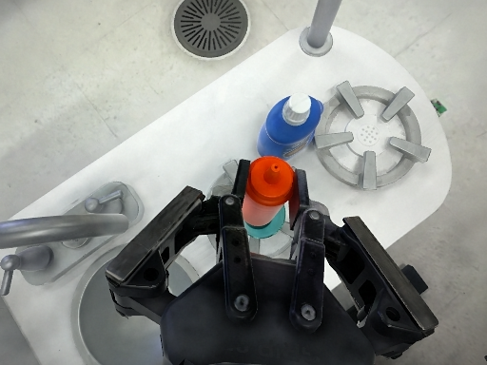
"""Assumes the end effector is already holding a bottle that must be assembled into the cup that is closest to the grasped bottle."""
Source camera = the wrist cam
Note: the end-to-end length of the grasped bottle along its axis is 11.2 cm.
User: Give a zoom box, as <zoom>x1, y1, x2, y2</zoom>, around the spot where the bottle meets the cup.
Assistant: <zoom>210, 160, 310, 260</zoom>
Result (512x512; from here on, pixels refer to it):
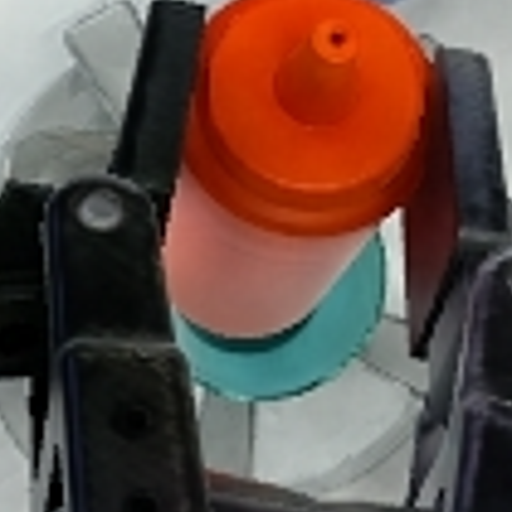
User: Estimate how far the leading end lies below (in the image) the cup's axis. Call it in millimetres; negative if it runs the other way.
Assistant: -5
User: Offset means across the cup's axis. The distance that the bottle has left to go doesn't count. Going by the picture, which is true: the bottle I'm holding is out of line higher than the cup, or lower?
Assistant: higher
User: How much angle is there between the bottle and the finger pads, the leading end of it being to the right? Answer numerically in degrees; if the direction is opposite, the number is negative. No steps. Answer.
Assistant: 2
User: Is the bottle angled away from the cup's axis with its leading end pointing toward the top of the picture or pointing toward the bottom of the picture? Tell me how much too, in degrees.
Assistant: 10 degrees down
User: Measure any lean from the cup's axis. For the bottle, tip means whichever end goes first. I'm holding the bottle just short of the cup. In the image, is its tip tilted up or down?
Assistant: Down
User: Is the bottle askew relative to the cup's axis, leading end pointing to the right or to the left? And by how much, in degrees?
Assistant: 4 degrees left
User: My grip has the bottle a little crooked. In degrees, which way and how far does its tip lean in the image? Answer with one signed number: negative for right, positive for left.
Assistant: 4°
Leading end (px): (242, 245)
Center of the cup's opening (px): (258, 272)
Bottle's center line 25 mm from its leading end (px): (256, 213)
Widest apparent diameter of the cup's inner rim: 246 px
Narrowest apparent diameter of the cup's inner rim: 242 px
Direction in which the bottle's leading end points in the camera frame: [-0.05, 0.30, 0.95]
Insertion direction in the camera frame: [0.02, 0.13, 0.99]
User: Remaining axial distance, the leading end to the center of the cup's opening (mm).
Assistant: Hard to tell from nearly end-on: roughly 2 to 31 mm. A look from the side would settle it.
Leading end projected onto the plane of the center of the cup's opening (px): (240, 247)
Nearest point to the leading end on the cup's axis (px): (260, 270)
